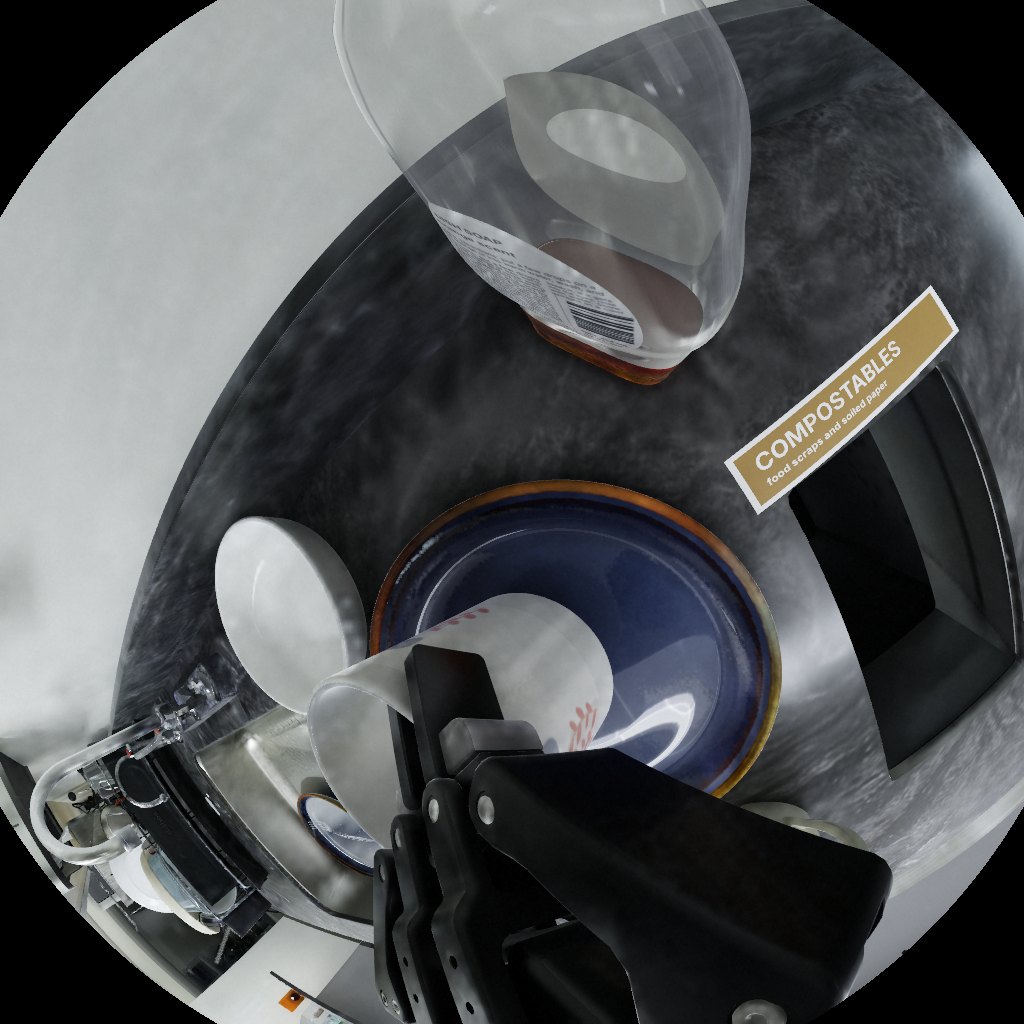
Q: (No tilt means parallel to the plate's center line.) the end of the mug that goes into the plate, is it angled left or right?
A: right
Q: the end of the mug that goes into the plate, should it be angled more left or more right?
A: left
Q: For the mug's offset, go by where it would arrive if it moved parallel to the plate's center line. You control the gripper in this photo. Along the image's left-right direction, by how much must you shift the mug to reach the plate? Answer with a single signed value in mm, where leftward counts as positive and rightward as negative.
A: -19.0 mm
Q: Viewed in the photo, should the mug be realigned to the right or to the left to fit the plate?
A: Right
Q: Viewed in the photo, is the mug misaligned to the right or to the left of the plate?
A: Left
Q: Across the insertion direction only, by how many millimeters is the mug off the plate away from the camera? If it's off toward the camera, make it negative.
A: -18.7 mm
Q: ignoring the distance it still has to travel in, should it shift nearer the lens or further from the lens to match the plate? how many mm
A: further from the lens, 18.7 mm
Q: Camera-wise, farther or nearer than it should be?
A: Nearer
